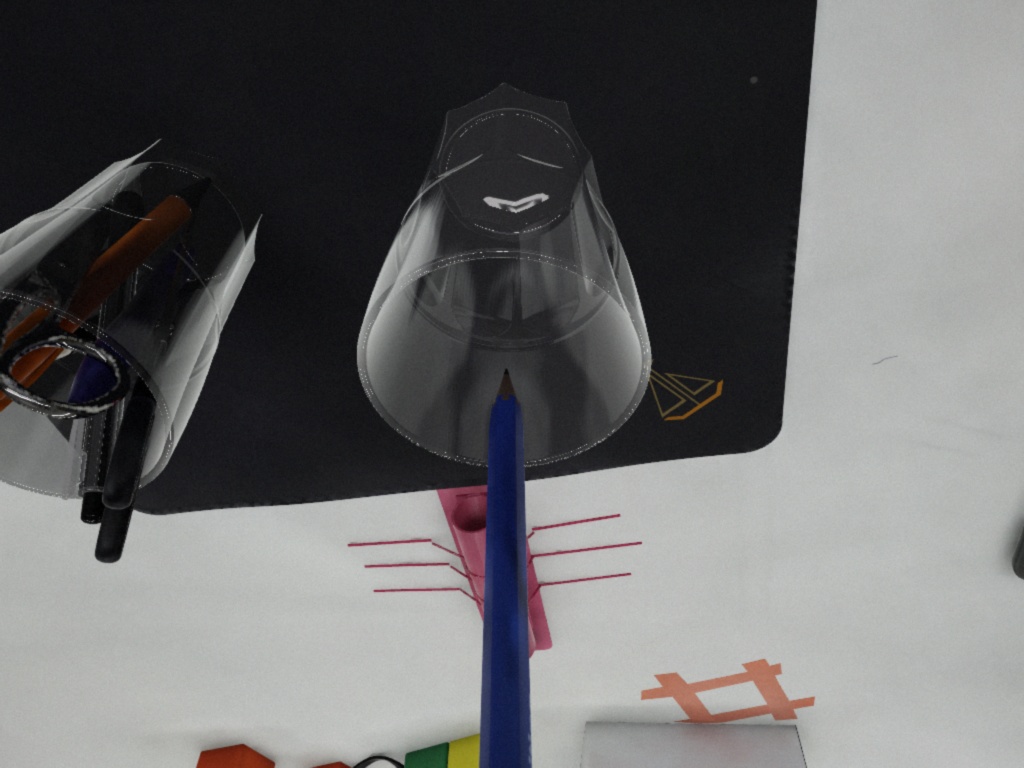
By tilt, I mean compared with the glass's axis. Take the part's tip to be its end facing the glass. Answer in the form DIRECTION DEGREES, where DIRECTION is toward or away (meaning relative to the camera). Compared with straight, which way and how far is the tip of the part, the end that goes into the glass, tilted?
away 7
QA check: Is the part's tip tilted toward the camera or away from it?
The tip is tilted 7° away from the camera.
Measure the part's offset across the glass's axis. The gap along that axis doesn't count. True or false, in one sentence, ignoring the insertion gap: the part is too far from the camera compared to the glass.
False, it is not too far from the camera.
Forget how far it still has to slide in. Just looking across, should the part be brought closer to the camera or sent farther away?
farther away
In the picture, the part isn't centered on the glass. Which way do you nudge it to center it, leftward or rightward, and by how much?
Leftward, 1 mm
